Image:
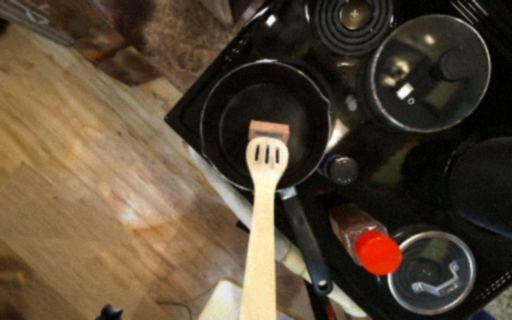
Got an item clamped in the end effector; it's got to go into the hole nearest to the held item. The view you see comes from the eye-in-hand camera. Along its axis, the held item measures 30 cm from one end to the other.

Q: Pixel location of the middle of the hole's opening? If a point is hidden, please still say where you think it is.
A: [268, 134]

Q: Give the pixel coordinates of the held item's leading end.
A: [268, 138]

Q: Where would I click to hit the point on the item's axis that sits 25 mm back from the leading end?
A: [268, 147]

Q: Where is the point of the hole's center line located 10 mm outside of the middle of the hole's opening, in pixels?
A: [268, 137]

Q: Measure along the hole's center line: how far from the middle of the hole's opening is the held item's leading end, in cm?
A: Hard to tell from this far: probably 0 to 3 cm. A closer look would help.

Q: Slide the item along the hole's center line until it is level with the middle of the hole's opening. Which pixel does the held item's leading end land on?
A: [269, 132]

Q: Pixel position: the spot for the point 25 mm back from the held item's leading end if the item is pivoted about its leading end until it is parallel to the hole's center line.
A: [267, 147]

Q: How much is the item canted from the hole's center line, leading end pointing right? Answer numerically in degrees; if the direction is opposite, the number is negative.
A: 0

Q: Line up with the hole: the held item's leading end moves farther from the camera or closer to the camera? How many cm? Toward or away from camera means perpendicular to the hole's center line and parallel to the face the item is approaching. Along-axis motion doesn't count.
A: 0.5 cm farther

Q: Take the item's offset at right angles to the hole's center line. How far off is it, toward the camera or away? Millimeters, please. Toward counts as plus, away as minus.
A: +5 mm
